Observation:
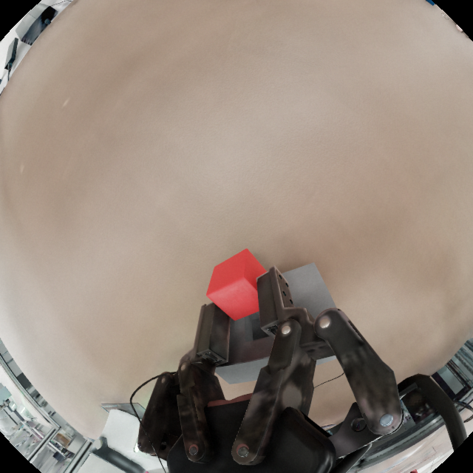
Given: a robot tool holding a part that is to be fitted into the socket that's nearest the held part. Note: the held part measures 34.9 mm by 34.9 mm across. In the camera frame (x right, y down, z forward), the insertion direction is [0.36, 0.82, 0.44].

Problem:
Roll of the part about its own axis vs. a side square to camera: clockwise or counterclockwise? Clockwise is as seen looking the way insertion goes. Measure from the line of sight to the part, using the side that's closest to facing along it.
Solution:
Clockwise
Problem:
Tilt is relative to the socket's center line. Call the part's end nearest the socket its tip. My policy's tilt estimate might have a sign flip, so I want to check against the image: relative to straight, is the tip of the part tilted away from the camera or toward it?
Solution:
The tip is tilted toward the camera.
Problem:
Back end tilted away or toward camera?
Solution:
away
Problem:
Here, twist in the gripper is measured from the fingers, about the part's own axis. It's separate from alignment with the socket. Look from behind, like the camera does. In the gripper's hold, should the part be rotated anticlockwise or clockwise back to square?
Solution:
It should be rotated anticlockwise by 6 degrees.
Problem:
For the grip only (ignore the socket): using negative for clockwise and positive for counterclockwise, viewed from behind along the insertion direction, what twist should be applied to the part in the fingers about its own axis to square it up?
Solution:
6°
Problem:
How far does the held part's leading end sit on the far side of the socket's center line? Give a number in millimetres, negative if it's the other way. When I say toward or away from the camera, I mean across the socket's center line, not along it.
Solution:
+16.4
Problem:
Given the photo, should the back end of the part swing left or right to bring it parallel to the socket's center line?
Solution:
Right
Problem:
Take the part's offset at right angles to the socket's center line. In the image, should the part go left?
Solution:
No
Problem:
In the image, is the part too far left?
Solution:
Yes
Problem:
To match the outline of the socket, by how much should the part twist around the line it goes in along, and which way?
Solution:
Anticlockwise, 6°.
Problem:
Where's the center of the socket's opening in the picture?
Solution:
[266, 317]
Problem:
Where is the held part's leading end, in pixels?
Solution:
[253, 298]
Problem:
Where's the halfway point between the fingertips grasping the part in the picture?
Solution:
[242, 294]
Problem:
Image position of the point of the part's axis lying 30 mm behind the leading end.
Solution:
[230, 275]
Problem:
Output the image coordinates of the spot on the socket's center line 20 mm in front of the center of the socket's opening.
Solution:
[259, 301]
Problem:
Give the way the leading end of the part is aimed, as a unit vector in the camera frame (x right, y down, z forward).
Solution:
[0.61, 0.72, 0.34]
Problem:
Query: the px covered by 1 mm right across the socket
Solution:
1.3
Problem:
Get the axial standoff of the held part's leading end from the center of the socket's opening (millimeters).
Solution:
9.9 mm
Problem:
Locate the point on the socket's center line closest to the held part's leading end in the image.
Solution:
[263, 309]
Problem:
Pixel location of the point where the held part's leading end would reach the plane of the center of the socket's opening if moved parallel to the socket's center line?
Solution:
[257, 305]
